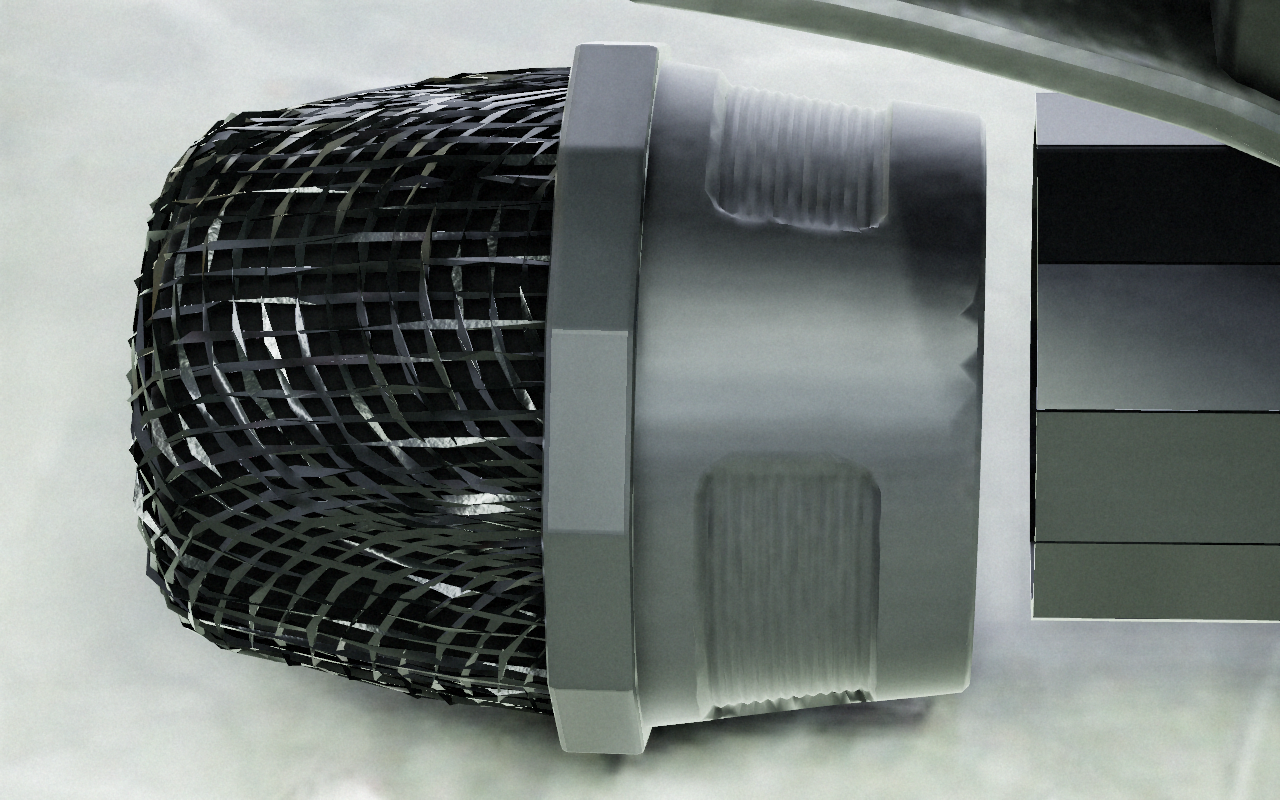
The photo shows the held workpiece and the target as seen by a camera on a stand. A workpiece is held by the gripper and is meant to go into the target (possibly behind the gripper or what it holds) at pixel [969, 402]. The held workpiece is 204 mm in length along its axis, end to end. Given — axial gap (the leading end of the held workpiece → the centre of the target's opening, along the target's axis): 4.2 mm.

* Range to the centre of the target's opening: 27.2 cm
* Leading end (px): [1029, 360]

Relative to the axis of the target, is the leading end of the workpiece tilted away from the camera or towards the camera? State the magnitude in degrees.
Away, 0.6°

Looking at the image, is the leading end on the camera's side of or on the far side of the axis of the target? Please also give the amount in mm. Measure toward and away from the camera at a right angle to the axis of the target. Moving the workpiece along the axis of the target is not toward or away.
Hard to tell from this view: somewhere between 4 mm to the camera's side and 11 mm to the far side. A closer look or another angle would help.
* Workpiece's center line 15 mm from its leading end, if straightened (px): [1242, 365]
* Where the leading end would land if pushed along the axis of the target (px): [970, 358]

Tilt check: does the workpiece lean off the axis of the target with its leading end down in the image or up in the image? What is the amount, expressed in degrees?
Down, 1.8°

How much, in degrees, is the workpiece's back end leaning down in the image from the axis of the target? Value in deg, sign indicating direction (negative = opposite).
-1.8
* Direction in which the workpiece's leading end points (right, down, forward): [-1.00, 0.01, 0.08]
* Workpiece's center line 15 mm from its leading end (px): [1242, 358]
